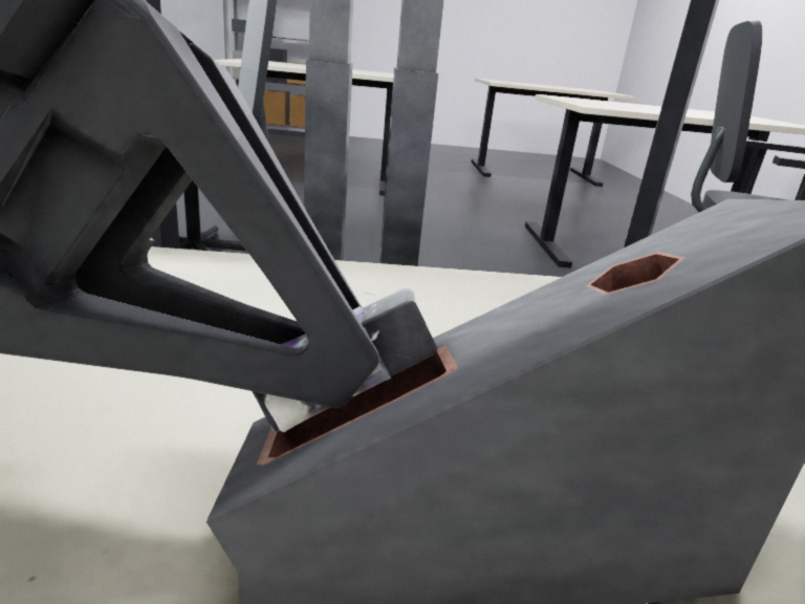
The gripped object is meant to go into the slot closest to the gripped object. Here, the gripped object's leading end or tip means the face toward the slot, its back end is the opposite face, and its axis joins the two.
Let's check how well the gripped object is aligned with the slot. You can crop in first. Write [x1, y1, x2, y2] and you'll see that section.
[230, 160, 560, 490]
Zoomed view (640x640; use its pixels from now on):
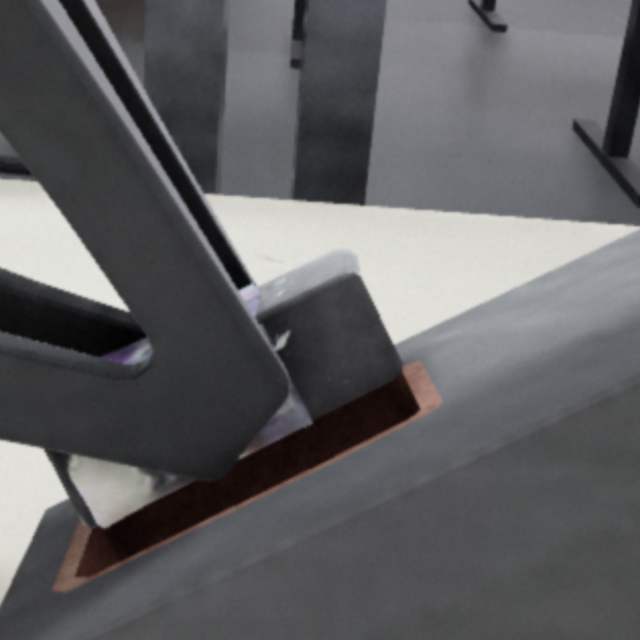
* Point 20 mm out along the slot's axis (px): [169, 315]
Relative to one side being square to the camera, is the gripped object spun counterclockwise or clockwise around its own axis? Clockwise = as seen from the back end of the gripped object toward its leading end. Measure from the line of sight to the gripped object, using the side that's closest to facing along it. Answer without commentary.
Clockwise
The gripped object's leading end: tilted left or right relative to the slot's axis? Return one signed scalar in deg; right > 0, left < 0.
0
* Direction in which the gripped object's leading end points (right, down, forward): [0.42, 0.88, 0.21]
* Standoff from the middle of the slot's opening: 2 mm
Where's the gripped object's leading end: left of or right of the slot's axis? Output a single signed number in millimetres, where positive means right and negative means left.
2
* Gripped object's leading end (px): [248, 432]
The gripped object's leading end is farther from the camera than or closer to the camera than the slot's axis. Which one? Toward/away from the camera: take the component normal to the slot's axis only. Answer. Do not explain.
Farther
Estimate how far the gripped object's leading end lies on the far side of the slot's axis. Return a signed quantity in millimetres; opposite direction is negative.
7
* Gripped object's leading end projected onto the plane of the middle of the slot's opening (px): [254, 445]
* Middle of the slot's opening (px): [248, 468]
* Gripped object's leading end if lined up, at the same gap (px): [241, 455]
